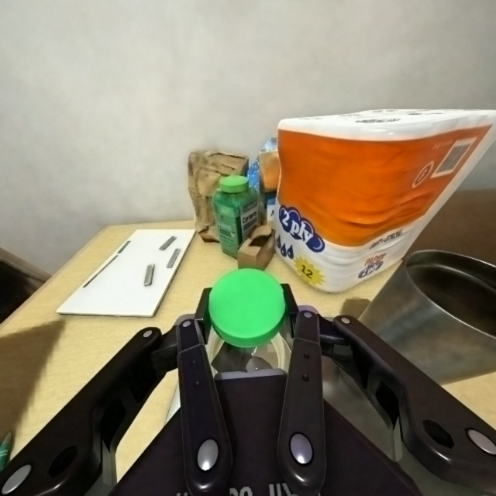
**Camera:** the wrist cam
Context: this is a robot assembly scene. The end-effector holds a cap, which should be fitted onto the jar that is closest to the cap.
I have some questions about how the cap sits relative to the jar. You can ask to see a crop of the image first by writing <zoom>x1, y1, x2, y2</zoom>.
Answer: <zoom>110, 240, 360, 490</zoom>
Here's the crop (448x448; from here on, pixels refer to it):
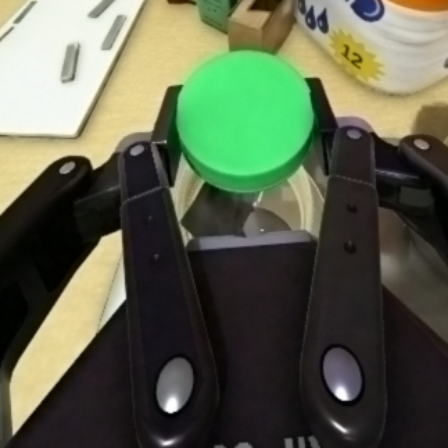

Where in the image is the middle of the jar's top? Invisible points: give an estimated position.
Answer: (243, 191)

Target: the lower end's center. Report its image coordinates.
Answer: (245, 118)

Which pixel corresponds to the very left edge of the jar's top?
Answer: (175, 199)

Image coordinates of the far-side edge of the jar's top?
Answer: (238, 127)

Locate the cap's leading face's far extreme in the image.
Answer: (240, 66)

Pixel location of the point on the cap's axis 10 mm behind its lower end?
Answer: (244, 106)

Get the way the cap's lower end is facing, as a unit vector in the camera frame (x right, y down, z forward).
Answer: [0.03, 0.76, 0.65]

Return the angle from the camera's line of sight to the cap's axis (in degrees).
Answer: 30°

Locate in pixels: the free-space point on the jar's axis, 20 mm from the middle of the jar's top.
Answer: (241, 169)

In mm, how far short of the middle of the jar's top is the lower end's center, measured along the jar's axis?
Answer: 5 mm

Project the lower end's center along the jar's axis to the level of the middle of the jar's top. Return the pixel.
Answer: (246, 124)

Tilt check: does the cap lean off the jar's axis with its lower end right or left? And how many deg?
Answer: 0°

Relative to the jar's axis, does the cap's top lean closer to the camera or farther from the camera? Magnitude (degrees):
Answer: 0°

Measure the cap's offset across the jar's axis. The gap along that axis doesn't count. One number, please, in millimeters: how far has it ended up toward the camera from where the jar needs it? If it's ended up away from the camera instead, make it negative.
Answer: -27 mm

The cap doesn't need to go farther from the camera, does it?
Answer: No, it doesn't.
